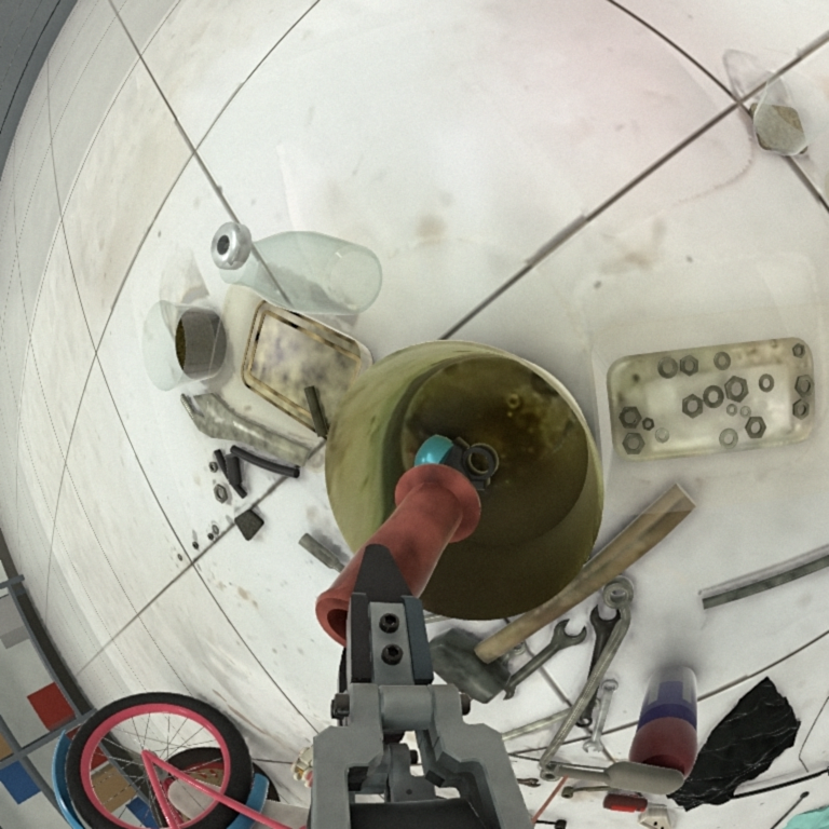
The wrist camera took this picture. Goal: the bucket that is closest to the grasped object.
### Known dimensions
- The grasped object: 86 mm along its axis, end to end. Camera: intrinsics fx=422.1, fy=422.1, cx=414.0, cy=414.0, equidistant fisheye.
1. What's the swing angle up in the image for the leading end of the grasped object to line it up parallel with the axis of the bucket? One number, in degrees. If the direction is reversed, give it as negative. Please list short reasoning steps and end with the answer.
Leading end at [438, 502]
30 mm back along its center line: [414, 537]
If it were straight, that would be at [411, 527]
The difference has a component of 9.2 px down in the image
At about 2.09 px/mm, that's 9.2 / 2.09 = 4.4 mm
Its tail end leans asin(4.4 / 30) = 8° that way, so its leading end points up in the image
=> -8
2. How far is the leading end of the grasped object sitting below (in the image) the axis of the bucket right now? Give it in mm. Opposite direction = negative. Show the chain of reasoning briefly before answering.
Leading end at [438, 502], bucket at [448, 495]
Gap along the axis ≈ 23.7 mm
Pushed straight in, it lands at [455, 486]
Its miss has a component of 9.6 px up in the image
Scale that way ≈ 1.74 px/mm
Offset = 9.6 / 1.74 = 5.5 mm
=> -5.5
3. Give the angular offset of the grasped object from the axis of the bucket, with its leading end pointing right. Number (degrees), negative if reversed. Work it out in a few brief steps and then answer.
Leading end at [438, 502]
30 mm back along its center line: [414, 537]
If it were straight, that would be at [411, 527]
The difference has a component of 3.1 px right
At about 2.19 px/mm, that's 3.1 / 2.19 = 1.4 mm
Its tail end leans asin(1.4 / 30) = 3° that way, so its leading end points left
=> -3
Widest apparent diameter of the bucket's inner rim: 290 px
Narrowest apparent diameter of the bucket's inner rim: 259 px
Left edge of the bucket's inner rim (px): [326, 473]
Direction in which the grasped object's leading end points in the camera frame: [0.38, -0.32, 0.87]
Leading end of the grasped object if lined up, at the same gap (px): [430, 511]
